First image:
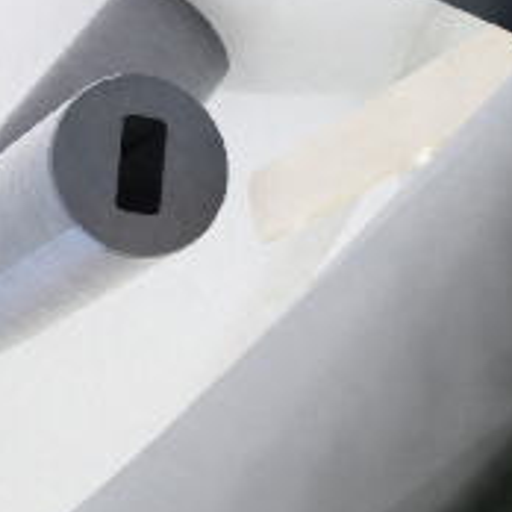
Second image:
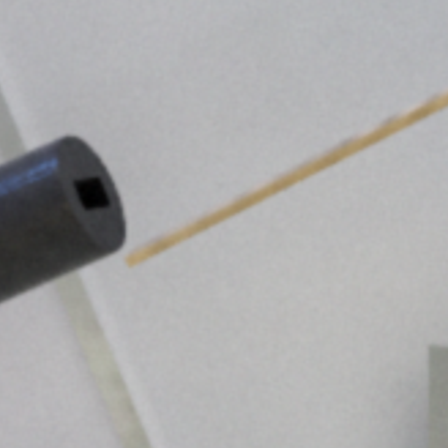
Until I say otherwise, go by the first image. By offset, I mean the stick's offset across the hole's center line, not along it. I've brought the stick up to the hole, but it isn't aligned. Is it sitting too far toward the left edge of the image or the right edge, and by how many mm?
The right edge, 7.4 mm

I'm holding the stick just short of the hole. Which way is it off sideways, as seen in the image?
Right.

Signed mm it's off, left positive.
-7.4 mm

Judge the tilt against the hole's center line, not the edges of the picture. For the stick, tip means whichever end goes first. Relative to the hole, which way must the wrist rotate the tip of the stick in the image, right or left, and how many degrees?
Left, 3 degrees

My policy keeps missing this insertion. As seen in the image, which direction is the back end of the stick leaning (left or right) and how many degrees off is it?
Left, 3 degrees

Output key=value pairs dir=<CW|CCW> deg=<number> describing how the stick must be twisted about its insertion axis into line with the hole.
dir=CW deg=13

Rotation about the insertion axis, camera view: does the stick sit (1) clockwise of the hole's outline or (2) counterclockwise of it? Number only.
2

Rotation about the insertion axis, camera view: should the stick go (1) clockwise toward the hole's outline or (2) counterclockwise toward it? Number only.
1

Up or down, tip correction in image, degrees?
Down 2°

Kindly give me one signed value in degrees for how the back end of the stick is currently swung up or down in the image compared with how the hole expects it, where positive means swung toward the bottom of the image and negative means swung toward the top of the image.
+2°

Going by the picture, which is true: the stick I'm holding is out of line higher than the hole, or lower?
lower

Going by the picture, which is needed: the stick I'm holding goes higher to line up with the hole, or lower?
higher
